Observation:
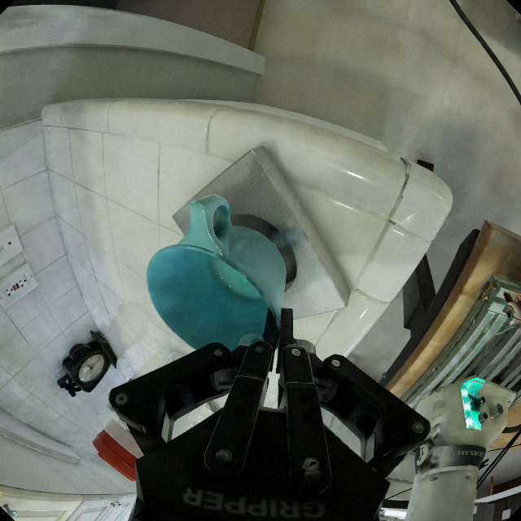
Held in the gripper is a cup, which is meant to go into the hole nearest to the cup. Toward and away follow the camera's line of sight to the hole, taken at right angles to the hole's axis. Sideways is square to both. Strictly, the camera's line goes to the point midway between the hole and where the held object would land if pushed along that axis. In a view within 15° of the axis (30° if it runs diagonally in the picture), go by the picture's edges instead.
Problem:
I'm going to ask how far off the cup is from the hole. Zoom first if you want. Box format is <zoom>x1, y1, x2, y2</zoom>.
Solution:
<zoom>140, 160, 340, 360</zoom>
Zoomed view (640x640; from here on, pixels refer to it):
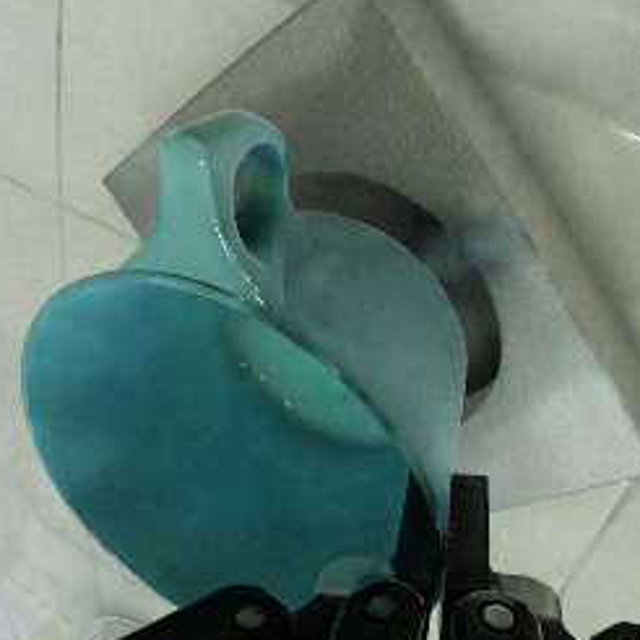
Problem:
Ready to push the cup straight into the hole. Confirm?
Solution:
Not yet. Tilt the cup's tail end 3° left and 2° to the far side, pivoting on its leading end. Shift the cup 3.5 mm to the near side. Then push it straight in.
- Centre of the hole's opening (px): (355, 316)
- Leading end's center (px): (339, 331)
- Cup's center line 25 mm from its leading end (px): (295, 387)
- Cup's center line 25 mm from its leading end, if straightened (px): (289, 385)
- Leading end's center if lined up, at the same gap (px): (347, 324)
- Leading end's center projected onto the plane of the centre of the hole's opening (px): (347, 322)
